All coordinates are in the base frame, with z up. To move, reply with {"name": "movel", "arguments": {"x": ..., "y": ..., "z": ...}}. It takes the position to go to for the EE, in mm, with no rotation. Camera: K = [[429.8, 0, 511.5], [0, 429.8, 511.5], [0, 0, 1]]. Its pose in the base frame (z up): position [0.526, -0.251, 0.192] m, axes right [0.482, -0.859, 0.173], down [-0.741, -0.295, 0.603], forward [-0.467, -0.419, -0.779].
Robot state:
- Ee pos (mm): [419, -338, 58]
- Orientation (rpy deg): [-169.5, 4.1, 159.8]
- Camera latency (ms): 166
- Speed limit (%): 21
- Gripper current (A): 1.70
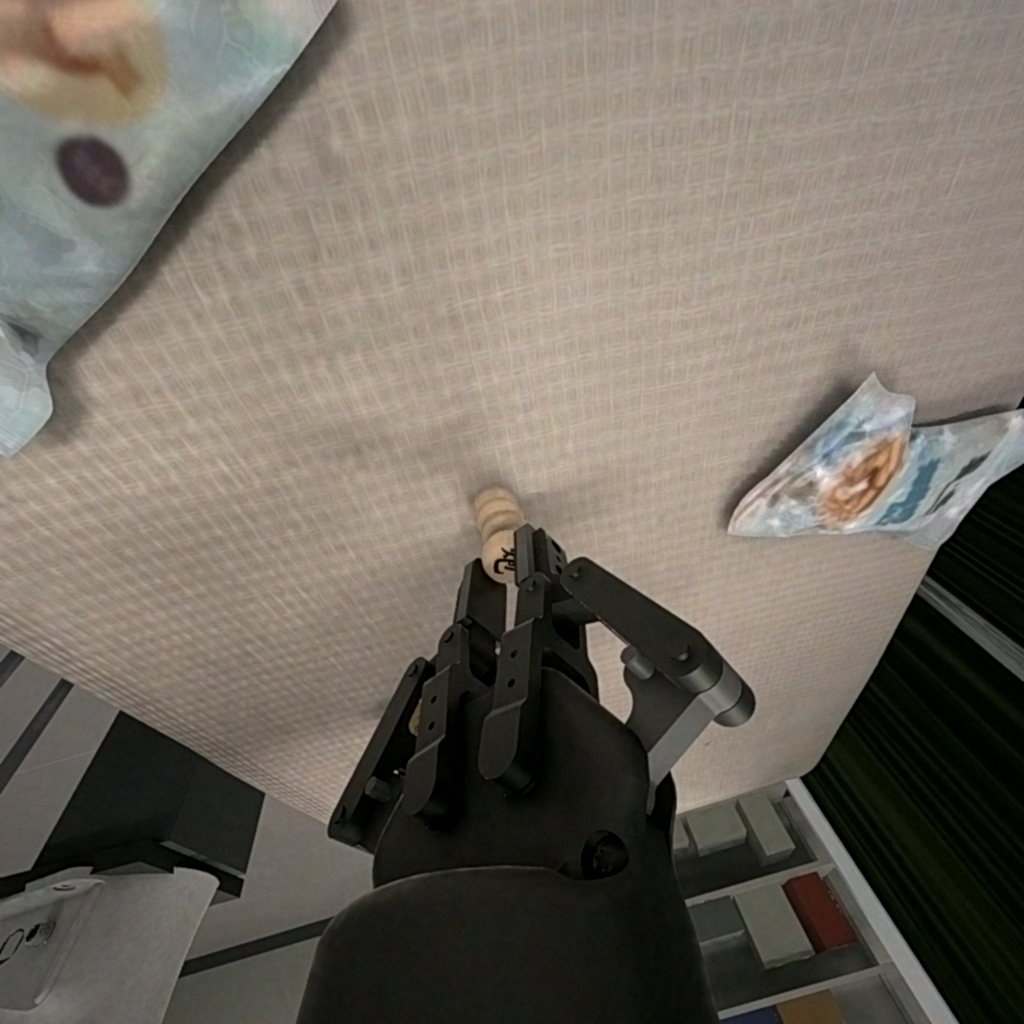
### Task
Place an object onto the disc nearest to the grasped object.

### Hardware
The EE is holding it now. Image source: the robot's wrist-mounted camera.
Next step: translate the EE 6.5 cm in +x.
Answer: {"name": "movel", "arguments": {"x": 484, "y": -338, "z": 58}}
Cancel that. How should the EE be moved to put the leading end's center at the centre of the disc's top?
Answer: {"name": "movel", "arguments": {"x": 414, "y": -343, "z": 44}}
